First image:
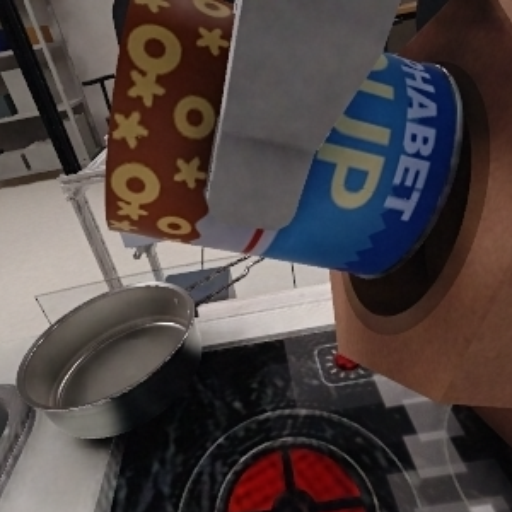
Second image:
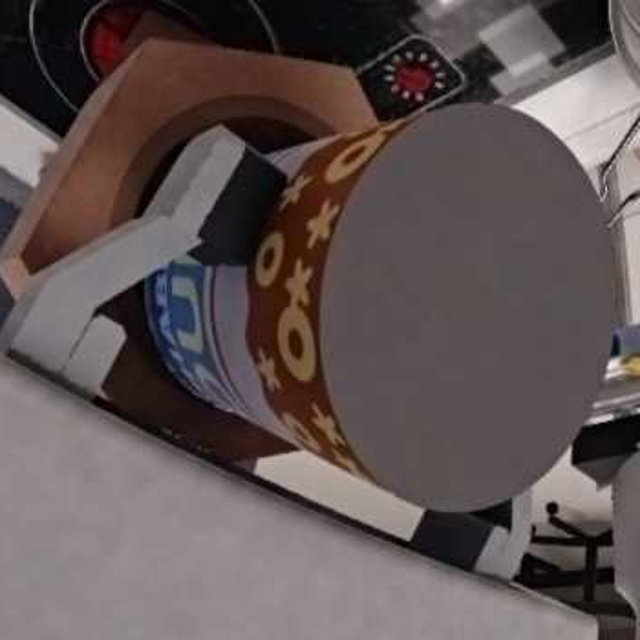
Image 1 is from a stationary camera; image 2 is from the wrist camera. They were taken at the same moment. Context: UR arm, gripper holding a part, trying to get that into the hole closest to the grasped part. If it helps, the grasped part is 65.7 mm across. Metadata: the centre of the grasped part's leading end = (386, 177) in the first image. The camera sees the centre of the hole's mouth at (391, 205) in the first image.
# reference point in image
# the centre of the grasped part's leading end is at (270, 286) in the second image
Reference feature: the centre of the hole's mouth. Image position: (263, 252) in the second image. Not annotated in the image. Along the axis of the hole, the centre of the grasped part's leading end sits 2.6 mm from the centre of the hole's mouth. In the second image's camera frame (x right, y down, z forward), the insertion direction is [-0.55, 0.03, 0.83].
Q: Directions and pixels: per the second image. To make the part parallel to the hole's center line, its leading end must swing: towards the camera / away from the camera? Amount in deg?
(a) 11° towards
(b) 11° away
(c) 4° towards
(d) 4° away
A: c
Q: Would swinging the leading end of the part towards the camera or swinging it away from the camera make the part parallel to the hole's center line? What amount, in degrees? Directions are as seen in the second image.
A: Towards, 4°
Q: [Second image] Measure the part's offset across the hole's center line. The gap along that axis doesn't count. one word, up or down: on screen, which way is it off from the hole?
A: down
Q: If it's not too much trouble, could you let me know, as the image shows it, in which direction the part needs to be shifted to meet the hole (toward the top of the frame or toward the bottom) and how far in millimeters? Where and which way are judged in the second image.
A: Toward the top of the frame, 9 mm
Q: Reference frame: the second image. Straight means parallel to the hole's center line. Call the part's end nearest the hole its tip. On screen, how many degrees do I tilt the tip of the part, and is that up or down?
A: 3°, down
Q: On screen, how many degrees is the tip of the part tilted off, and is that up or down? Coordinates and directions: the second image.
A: 3°, up
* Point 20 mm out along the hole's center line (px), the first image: (332, 196)
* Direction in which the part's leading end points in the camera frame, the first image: [0.96, 0.16, 0.23]
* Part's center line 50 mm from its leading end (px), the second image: (387, 299)
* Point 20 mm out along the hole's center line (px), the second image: (305, 248)
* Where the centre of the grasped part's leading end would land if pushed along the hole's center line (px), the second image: (265, 286)
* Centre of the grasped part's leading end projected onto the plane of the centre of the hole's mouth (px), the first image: (394, 178)
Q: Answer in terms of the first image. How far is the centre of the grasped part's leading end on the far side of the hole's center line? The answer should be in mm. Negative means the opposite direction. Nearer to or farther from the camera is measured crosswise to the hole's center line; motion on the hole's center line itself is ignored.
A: 2
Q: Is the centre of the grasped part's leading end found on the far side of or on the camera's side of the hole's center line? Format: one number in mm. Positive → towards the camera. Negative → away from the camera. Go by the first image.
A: -2
